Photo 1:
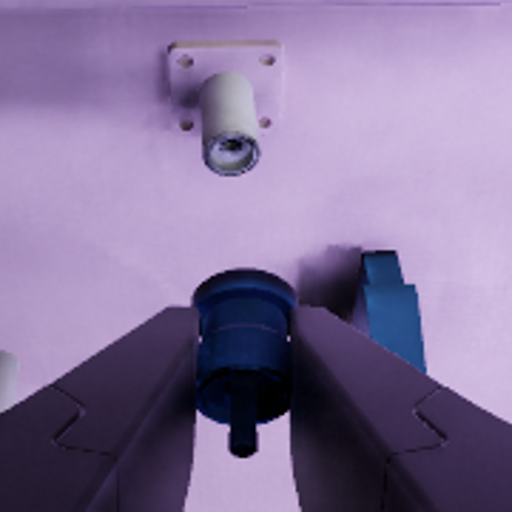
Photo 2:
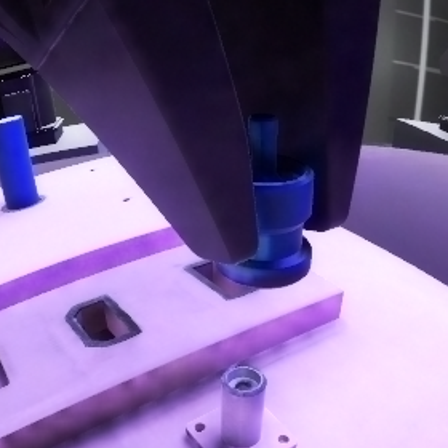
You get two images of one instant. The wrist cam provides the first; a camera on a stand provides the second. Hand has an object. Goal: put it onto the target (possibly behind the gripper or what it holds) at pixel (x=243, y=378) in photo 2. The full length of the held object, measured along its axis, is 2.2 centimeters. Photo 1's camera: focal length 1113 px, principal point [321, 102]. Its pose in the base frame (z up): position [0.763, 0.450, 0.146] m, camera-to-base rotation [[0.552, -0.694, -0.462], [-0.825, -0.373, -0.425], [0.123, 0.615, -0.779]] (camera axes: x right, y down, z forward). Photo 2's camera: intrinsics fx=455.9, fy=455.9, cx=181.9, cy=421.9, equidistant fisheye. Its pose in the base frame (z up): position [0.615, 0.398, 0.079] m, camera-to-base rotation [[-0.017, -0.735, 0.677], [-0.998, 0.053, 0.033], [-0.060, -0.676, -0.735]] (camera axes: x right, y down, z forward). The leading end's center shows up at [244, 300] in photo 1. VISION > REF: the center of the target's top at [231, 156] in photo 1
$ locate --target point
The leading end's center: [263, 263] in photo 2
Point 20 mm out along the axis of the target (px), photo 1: [240, 256]
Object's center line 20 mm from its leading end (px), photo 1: [243, 437]
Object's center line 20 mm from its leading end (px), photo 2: [263, 129]
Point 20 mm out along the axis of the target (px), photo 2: [247, 283]
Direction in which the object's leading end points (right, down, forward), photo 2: [0.10, 0.61, 0.79]
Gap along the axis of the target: 24.8 mm
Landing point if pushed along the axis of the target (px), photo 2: [255, 388]
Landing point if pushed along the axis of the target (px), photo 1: [233, 173]

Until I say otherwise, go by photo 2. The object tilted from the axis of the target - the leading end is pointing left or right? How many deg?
Right, 1°

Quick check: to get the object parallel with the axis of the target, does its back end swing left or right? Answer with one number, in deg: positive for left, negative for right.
-1

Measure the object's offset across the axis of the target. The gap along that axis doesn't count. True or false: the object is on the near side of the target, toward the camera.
True

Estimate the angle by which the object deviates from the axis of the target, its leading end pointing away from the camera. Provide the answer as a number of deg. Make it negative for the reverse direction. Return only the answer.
5

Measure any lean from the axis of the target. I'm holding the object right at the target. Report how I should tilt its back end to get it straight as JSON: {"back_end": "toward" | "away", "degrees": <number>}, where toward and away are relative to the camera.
{"back_end": "away", "degrees": 5}
